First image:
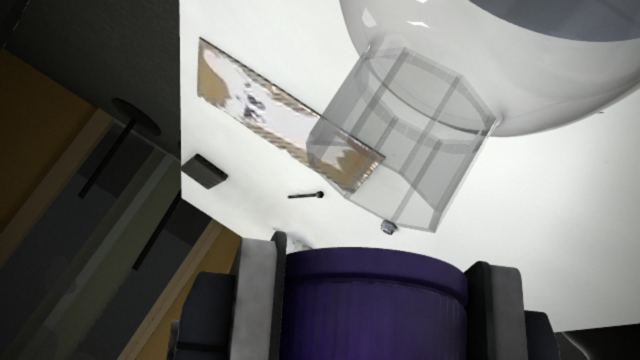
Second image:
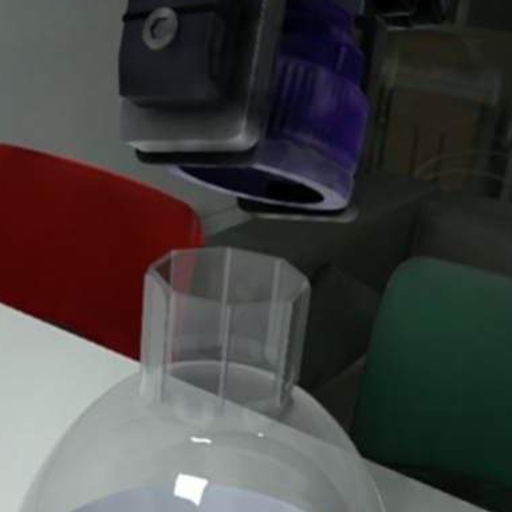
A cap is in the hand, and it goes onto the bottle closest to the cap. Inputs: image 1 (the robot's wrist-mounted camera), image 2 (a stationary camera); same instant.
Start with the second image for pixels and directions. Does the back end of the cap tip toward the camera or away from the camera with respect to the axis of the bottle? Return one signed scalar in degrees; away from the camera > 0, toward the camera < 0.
26
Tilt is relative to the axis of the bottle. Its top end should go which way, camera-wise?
Toward the camera.
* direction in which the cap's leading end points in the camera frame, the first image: [0.06, -0.92, 0.38]
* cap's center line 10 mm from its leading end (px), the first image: (362, 340)
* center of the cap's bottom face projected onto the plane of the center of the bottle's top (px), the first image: (406, 206)
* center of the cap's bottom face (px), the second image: (250, 183)
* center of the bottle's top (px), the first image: (371, 187)
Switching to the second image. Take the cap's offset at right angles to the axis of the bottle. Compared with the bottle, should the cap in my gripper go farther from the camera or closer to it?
It should go closer to the camera.
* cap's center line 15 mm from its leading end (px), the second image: (271, 94)
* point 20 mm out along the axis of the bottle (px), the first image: (308, 289)
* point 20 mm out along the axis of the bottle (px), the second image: (240, 153)
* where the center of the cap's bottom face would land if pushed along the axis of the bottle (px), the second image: (242, 262)
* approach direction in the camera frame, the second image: [-0.09, 0.90, 0.42]
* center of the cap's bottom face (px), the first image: (365, 276)
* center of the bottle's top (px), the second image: (229, 274)
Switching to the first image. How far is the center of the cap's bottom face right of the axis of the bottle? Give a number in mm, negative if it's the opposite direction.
6.5
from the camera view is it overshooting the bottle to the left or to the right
to the right
